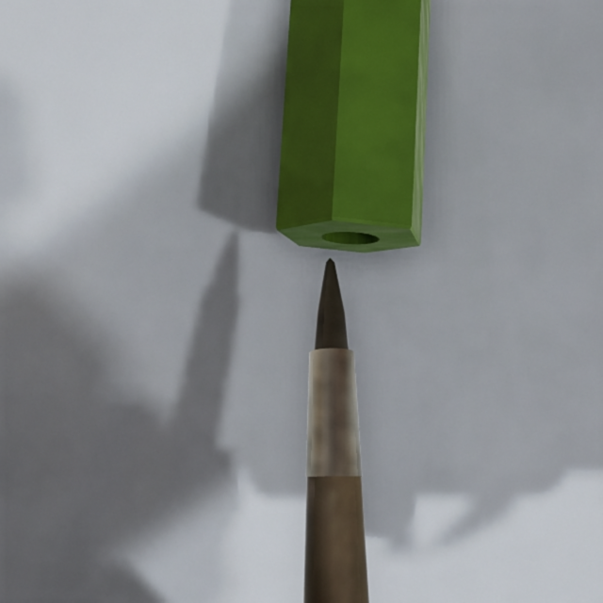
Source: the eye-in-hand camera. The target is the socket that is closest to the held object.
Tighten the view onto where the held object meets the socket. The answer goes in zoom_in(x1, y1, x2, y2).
zoom_in(190, 170, 430, 410)
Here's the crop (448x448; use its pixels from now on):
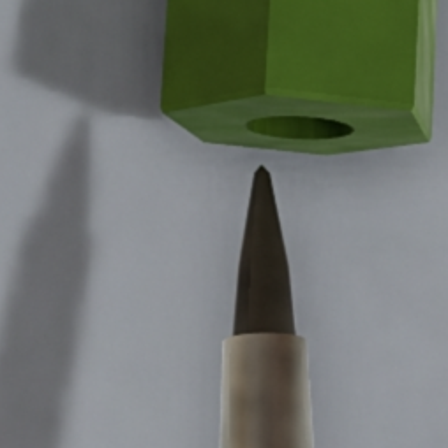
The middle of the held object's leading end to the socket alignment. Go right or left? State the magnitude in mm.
Right, 3.4 mm
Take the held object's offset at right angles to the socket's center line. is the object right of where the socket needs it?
no
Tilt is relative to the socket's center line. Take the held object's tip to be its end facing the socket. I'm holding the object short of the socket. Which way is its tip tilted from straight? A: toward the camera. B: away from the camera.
B
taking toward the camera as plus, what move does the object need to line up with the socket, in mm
-3.5 mm
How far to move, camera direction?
3.5 mm away from the camera.
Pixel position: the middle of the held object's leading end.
(261, 163)
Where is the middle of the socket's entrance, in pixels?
(299, 128)
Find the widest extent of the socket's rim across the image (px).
109 px
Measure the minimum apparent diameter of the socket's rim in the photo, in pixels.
23 px
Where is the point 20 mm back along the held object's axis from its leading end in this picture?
(265, 376)
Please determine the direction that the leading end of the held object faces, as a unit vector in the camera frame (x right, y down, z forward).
[-0.01, -0.96, 0.27]
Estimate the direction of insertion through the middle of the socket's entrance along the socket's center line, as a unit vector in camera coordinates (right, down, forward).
[0.06, -0.99, 0.11]
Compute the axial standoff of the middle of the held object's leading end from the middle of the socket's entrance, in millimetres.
4.3 mm
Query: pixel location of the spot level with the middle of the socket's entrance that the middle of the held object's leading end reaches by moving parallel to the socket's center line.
(264, 118)
